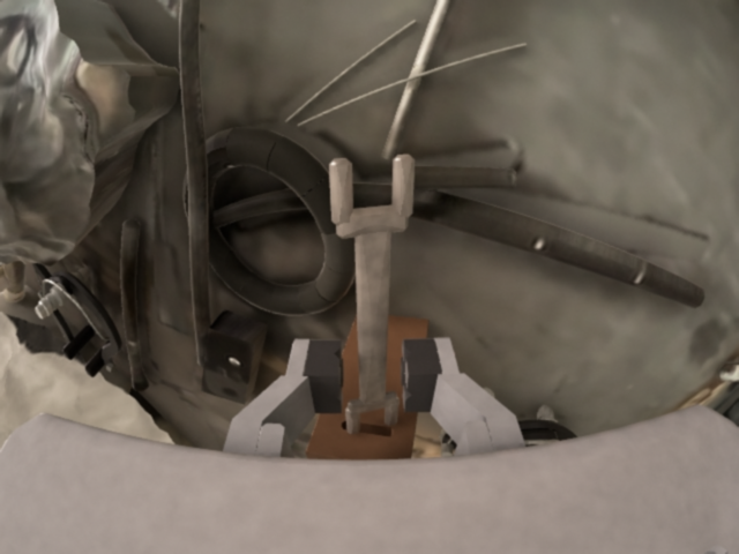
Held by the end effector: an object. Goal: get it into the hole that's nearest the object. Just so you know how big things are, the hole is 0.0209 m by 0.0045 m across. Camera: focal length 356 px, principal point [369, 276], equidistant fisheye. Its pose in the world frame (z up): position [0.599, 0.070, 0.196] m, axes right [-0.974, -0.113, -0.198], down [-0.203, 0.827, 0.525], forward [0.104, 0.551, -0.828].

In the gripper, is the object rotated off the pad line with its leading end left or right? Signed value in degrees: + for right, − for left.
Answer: 0.0
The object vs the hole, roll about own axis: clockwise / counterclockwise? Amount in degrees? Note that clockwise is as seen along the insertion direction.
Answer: counterclockwise, 27.2°
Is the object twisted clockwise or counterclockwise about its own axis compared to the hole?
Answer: counterclockwise
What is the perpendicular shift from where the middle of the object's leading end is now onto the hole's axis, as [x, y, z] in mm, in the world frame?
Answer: [1.9, 0.3, 0.4]
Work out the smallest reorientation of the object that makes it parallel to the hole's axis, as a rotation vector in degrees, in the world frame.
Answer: [-1, 0, 1]
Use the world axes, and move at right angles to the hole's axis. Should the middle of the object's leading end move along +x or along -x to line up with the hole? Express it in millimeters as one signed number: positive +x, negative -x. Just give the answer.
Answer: +2
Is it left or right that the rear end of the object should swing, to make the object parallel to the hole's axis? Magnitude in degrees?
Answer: left, 0.7°
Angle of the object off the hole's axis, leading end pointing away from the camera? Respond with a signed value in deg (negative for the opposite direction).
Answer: -0.5
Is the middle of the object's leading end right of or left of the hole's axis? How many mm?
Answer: right, 2 mm
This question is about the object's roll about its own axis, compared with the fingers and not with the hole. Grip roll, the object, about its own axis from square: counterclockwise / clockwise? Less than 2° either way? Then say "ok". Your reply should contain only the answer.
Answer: counterclockwise
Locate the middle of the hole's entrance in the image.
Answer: [367, 428]
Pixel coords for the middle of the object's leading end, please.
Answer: [372, 427]
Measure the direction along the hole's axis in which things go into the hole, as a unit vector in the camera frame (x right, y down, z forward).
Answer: [0.01, 0.85, 0.53]
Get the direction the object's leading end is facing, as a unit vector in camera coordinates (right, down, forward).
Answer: [0.00, 0.85, 0.53]
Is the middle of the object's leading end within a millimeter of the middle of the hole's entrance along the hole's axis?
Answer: yes
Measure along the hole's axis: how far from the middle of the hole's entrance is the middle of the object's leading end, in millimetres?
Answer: 1 mm
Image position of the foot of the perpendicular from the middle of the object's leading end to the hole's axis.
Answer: [367, 427]
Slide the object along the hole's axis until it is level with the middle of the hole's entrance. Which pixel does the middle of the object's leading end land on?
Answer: [372, 428]
